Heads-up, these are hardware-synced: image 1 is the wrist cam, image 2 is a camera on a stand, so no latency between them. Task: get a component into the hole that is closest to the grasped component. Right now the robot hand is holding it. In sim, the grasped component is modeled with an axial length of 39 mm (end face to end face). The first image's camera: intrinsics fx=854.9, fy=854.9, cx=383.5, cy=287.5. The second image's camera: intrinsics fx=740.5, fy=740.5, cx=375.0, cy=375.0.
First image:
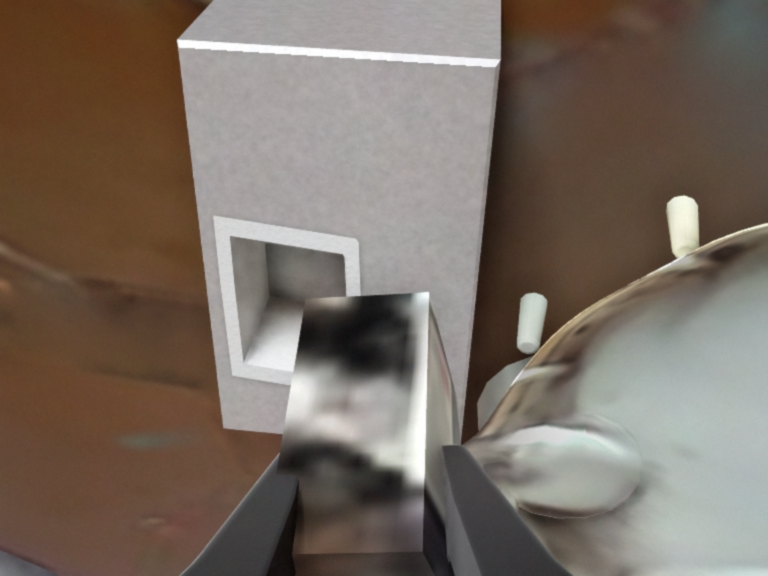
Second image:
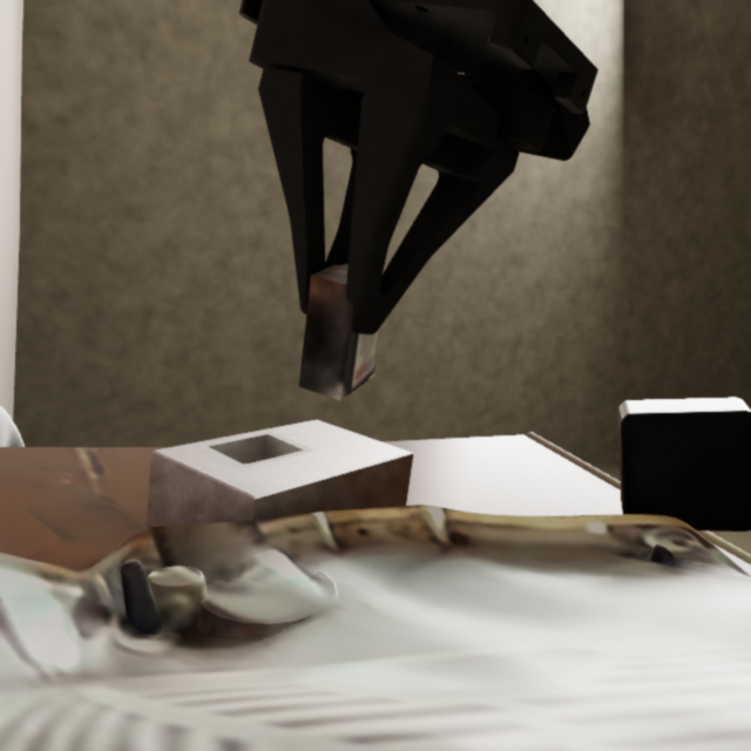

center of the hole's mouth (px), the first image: (291, 312)
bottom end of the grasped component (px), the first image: (387, 354)
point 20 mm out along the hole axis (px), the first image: (268, 380)
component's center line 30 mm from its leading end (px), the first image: (378, 537)
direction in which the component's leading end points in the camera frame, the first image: [0.04, -0.72, 0.69]
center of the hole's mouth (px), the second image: (257, 448)
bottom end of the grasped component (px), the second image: (337, 381)
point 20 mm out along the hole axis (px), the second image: (262, 395)
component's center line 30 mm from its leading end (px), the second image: (342, 300)
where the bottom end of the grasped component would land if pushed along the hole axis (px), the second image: (328, 457)
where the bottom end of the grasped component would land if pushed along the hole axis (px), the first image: (404, 252)
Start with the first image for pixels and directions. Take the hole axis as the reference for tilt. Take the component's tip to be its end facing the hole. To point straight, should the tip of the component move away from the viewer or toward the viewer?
away
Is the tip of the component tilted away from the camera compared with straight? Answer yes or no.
no
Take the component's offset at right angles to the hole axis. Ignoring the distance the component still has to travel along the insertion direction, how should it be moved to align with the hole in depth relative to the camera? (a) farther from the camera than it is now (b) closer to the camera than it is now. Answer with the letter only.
a
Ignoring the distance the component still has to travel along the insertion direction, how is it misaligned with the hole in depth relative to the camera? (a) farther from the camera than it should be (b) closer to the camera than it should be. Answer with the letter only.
b
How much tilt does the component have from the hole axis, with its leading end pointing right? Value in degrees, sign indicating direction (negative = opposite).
-7
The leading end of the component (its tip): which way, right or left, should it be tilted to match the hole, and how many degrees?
Right, 7°
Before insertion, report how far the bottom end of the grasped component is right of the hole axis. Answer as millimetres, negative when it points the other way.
+17.4
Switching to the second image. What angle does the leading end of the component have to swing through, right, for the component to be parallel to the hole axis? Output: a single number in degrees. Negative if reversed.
-4
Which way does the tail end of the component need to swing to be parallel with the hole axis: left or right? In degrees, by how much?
right, 4 degrees
